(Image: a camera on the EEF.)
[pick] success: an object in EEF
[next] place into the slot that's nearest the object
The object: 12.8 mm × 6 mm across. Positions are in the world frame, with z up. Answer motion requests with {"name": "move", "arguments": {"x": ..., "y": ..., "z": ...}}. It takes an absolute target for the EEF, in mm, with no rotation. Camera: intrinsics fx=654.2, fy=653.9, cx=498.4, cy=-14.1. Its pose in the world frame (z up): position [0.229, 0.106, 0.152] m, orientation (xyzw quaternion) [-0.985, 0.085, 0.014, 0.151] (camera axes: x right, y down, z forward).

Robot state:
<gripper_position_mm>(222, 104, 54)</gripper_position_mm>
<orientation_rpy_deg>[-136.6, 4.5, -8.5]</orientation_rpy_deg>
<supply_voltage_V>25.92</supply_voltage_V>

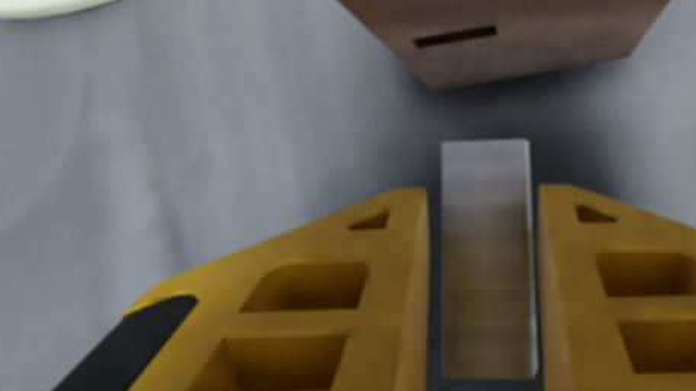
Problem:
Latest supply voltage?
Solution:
25.92 V

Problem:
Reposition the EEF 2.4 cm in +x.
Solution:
{"name": "move", "arguments": {"x": 246, "y": 104, "z": 54}}
